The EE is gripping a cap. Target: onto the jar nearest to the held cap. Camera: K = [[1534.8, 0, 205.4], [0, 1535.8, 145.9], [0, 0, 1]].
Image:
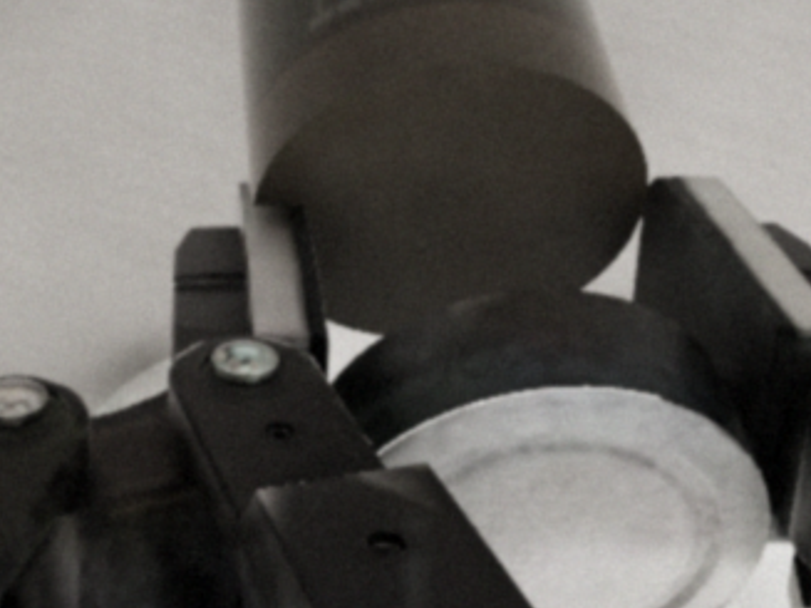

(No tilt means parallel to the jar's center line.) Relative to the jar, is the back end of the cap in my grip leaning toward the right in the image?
Yes
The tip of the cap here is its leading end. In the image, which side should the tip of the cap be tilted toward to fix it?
Right
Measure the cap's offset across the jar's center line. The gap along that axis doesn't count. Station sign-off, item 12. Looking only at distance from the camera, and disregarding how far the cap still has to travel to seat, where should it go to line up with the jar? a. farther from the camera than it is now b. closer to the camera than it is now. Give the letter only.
b
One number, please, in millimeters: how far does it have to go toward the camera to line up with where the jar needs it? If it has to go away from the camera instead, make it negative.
+9.7 mm
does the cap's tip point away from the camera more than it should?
yes
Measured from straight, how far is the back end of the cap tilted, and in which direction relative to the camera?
7°, toward the camera
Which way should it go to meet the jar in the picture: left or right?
Left
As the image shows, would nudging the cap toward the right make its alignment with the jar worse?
Yes
